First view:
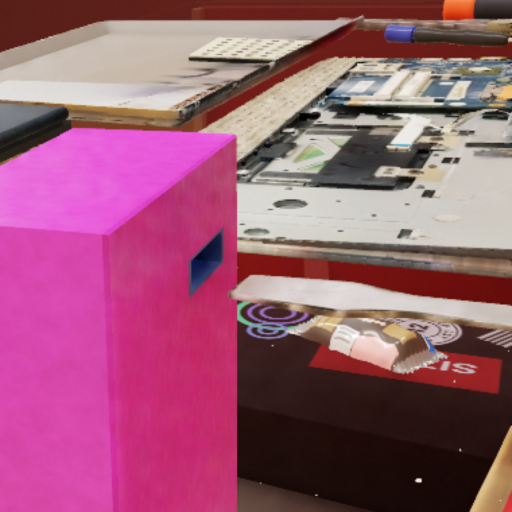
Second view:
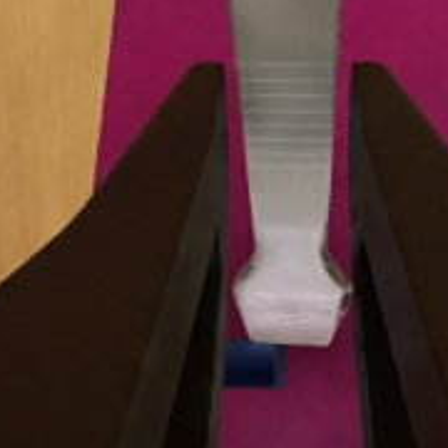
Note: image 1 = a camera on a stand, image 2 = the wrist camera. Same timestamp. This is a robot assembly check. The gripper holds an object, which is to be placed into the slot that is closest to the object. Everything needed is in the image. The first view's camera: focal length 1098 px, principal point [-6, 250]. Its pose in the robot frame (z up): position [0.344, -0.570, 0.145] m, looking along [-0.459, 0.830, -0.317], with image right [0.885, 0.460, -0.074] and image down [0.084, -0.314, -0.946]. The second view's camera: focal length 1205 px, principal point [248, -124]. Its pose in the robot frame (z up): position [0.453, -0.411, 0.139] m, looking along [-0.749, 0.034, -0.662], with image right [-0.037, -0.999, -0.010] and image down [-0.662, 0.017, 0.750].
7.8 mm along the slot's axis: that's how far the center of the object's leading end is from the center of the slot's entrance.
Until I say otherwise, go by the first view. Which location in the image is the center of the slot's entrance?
[207, 261]

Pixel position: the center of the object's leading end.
[234, 286]

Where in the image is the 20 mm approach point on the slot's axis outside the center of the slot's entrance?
[328, 272]

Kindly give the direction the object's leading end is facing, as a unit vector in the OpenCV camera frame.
[-0.89, -0.10, 0.45]

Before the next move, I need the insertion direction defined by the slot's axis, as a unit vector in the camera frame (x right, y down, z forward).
[-0.88, -0.08, 0.46]

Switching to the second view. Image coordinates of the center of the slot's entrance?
[210, 363]

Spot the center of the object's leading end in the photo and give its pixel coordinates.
[291, 342]

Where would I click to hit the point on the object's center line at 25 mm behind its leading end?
[288, 257]

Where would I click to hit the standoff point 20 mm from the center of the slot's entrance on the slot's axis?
[200, 303]

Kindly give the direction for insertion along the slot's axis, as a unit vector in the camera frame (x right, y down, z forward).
[0.04, 0.66, 0.75]

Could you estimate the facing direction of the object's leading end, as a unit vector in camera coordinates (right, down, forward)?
[0.04, 0.67, 0.74]

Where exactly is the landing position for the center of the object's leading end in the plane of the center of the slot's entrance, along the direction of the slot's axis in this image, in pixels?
[291, 364]

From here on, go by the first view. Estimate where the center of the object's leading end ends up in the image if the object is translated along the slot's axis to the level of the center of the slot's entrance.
[187, 281]

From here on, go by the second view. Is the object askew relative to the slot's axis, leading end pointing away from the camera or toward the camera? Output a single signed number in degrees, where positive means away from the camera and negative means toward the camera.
-1

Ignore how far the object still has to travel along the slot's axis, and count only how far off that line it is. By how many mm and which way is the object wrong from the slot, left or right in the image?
10.6 mm right

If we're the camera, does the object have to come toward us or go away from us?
away from us

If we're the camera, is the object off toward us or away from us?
toward us

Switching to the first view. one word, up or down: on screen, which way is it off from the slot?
down

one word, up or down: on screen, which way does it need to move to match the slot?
up

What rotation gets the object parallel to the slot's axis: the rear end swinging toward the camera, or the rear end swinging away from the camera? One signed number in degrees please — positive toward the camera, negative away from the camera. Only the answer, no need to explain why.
0
